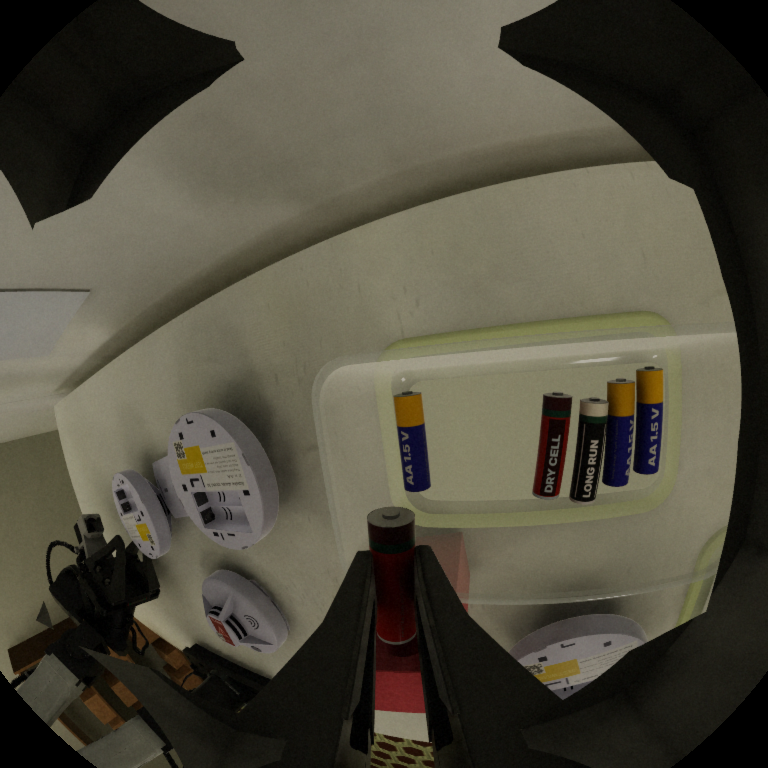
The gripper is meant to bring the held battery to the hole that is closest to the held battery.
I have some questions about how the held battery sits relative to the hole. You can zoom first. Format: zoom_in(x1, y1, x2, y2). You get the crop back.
zoom_in(300, 530, 520, 750)
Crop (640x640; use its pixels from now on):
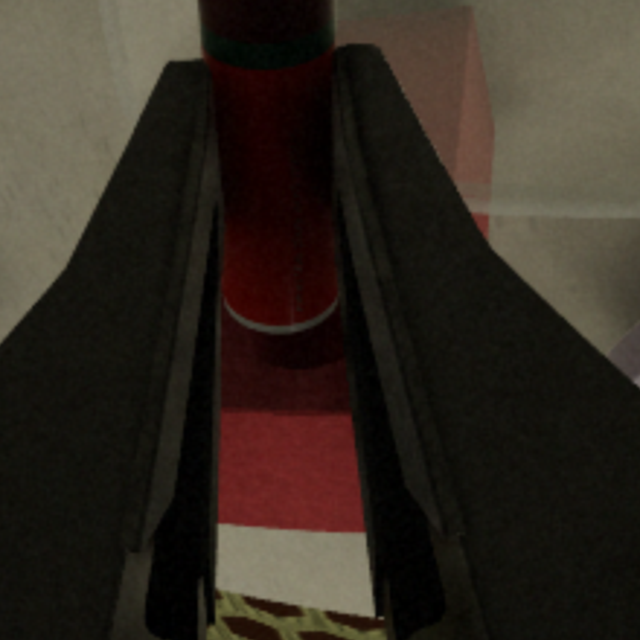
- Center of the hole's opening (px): (310, 323)
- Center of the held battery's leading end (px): (281, 295)
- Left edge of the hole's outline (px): (246, 341)
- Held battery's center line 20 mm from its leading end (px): (275, 179)
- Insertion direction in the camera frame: [0.24, 0.97, 0.04]
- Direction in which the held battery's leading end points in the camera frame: [0.05, 1.00, 0.06]
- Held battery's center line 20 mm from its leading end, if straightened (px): (241, 180)
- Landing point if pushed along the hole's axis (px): (297, 340)
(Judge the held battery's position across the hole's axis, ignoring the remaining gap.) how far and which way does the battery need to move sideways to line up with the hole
2.2 mm right
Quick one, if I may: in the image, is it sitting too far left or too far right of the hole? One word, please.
left
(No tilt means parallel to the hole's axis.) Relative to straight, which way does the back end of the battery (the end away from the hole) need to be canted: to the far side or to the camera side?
Far side
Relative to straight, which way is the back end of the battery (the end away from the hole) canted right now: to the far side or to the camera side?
Camera side
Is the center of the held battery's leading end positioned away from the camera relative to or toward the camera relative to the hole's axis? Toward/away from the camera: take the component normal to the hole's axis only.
Toward
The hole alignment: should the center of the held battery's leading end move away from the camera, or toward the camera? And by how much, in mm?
Away, 2.4 mm
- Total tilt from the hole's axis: 11°
